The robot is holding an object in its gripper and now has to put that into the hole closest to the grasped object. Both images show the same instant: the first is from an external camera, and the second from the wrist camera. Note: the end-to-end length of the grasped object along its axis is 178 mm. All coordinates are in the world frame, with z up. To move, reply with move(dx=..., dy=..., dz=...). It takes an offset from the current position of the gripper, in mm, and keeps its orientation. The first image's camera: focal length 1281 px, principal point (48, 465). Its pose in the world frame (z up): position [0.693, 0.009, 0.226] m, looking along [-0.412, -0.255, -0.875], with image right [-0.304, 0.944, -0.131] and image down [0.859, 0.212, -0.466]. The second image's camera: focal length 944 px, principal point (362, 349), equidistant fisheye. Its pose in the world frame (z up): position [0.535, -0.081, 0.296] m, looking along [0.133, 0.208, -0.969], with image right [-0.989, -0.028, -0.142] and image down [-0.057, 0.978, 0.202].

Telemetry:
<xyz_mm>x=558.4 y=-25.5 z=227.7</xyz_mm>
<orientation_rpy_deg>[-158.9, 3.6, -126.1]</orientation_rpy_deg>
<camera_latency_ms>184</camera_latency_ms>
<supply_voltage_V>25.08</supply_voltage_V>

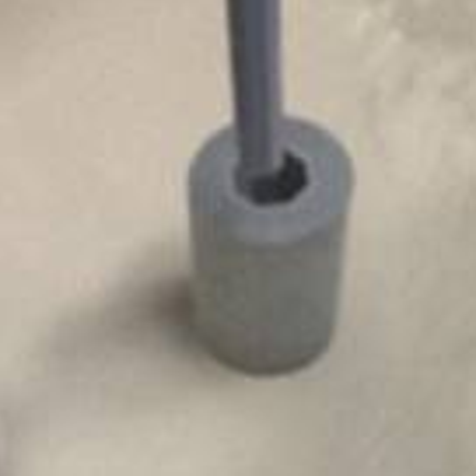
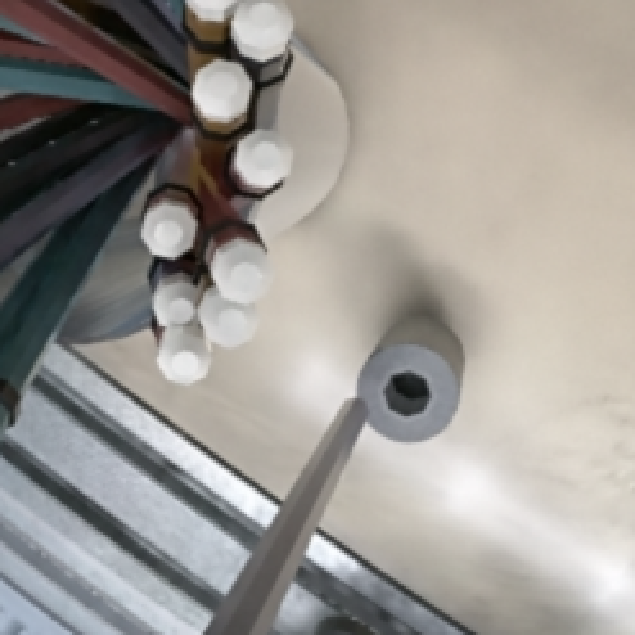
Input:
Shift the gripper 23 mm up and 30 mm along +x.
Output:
move(dx=30.0, dy=0.0, dz=23.0)
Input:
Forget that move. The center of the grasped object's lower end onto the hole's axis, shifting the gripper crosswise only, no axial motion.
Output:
move(dx=-11.2, dy=-0.8, dz=0.0)
